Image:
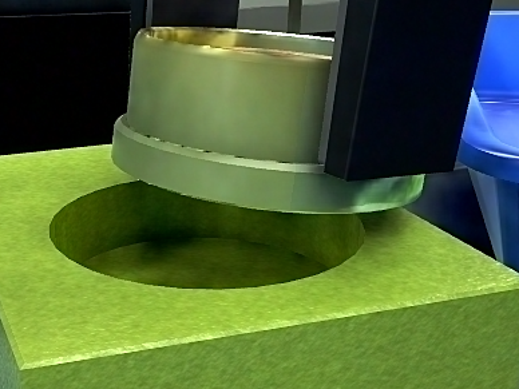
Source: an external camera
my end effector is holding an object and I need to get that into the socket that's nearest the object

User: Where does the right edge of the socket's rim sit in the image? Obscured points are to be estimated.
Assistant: (364, 227)

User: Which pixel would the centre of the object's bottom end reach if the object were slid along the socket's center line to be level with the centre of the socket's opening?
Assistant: (260, 210)

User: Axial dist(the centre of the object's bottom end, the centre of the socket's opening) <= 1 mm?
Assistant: no

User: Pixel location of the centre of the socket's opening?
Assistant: (203, 223)

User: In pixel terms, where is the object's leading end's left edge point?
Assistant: (112, 157)

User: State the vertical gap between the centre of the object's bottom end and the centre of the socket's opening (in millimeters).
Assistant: 9.6 mm

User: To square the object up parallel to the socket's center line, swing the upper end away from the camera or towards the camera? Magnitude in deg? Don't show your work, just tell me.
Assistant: towards, 5 degrees

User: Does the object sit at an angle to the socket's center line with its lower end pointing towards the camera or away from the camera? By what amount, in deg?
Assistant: towards, 5 degrees

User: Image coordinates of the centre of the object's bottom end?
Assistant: (261, 173)

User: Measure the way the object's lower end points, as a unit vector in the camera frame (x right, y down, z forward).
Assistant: [-0.08, 0.94, 0.34]

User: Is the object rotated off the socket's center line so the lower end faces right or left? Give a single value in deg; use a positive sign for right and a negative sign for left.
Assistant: -5

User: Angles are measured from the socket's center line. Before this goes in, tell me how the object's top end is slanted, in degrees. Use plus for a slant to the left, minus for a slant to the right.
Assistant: -5°

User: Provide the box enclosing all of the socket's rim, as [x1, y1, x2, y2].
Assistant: [49, 175, 364, 289]

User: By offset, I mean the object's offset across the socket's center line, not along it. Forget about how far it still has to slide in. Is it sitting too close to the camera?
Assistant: No

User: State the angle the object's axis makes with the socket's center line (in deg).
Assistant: 7 degrees
